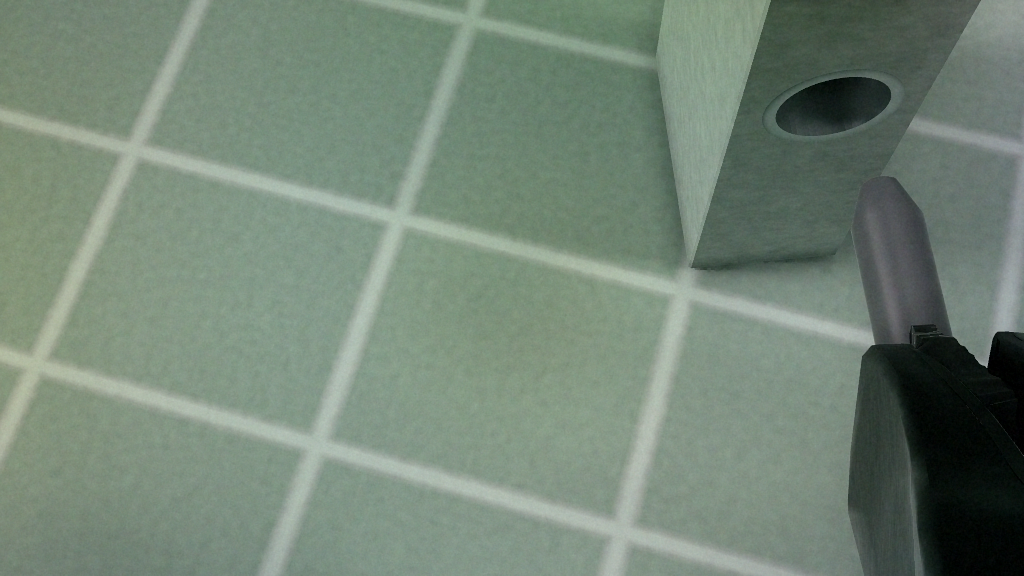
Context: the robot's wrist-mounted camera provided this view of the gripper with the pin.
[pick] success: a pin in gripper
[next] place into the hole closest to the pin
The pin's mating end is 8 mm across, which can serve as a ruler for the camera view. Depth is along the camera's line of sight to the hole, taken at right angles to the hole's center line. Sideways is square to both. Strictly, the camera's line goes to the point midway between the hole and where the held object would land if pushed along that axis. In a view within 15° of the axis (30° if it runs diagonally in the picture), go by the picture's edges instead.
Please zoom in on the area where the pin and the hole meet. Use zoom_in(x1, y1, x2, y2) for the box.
zoom_in(534, 0, 1024, 490)
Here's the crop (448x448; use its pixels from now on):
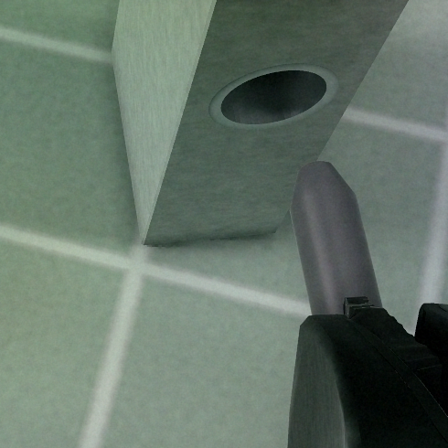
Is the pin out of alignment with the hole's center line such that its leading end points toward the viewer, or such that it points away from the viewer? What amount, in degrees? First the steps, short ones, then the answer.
If it were straight, the pin would be seen about 66° from end-on
It's seen about 67° from end-on
Its rear end leans 67 - 66 = 1° away from the viewer, so its leading end points toward the viewer
Final answer: 1° toward
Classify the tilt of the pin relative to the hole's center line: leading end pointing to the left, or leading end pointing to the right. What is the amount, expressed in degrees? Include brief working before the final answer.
Leading end at [314, 167]
10 mm back along its center line: [331, 241]
If it were straight, that would be at [331, 241]
The difference has a component of 0.3 px to the left
At about 8.69 px/mm, that's 0.3 / 8.69 = 0.0 mm
Its rear end leans asin(0.0 / 10) = 0° that way
Final answer: 0°
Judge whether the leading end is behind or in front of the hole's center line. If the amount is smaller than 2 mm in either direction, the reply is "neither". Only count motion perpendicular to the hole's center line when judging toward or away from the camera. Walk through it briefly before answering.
Leading end at [314, 167], hole at [273, 98]
Gap along the axis ≈ 12.6 mm
Pushed straight in, it lands at [294, 80]
Its miss has a component of 12.7 px toward the viewer
Scale that way ≈ 3.62 px/mm
Offset = 12.7 / 3.62 = 3.5 mm
Final answer: in front
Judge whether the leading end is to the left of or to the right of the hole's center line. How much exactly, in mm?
3.1 mm right
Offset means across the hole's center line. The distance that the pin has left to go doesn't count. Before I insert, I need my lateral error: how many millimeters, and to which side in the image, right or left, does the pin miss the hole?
3.1 mm, right
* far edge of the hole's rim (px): [278, 121]
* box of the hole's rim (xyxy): [221, 70, 326, 124]
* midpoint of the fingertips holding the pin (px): [367, 376]
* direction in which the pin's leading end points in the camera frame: [-0.09, -0.93, 0.36]
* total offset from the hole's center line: 4.7 mm
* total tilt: 1°
